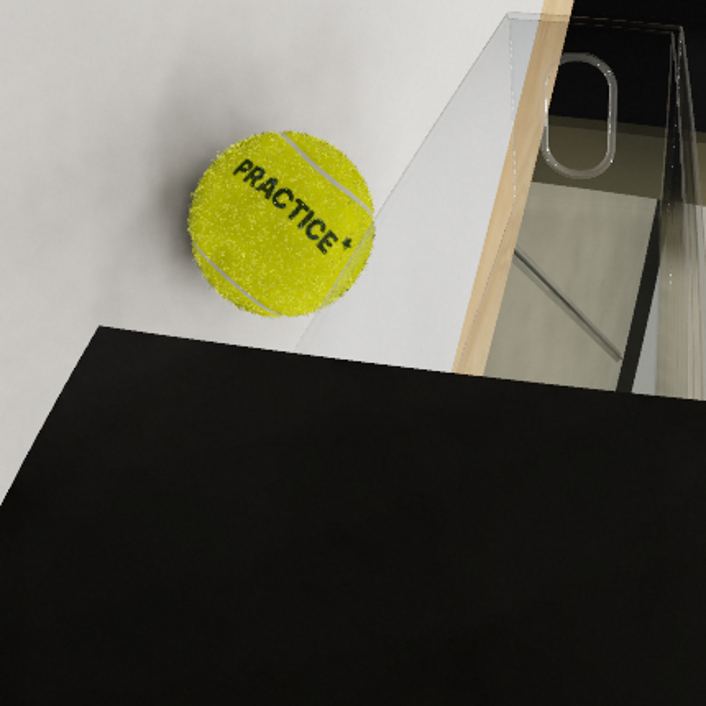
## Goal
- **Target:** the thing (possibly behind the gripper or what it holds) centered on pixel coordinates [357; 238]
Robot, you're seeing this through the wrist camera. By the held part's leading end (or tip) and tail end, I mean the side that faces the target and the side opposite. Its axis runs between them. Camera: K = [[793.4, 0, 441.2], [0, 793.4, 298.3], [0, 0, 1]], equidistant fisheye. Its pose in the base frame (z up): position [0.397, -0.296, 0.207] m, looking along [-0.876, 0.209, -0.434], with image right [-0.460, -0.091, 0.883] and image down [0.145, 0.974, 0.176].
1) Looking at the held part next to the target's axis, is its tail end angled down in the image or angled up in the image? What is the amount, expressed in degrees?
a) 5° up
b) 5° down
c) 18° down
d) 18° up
a
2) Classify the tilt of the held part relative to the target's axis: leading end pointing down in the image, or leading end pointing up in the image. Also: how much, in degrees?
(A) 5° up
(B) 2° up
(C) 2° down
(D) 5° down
D
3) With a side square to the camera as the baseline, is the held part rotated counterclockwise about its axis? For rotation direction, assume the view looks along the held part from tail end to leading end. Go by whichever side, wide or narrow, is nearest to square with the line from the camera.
yes
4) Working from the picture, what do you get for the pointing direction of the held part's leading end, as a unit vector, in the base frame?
[0.23, 0.05, -0.97]
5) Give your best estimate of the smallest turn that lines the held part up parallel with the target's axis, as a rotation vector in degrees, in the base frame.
[-3, 13, 0]
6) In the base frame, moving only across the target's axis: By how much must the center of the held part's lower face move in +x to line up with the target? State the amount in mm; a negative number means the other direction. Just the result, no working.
2
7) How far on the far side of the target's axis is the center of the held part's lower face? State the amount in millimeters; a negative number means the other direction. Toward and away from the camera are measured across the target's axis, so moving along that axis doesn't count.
2
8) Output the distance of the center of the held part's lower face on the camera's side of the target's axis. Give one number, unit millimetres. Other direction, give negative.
-2
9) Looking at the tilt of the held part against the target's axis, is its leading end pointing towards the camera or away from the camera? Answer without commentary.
towards
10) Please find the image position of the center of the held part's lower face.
(446, 261)
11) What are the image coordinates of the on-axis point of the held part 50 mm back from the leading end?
(605, 273)
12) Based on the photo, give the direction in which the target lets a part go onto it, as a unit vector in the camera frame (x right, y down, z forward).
[-0.88, -0.18, 0.43]
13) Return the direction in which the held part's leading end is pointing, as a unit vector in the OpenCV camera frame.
[-0.97, -0.09, 0.23]
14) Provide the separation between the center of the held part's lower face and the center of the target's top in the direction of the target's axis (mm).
33 mm
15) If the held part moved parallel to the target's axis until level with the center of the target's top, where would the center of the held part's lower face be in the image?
(359, 246)
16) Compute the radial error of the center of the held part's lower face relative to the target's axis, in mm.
3 mm
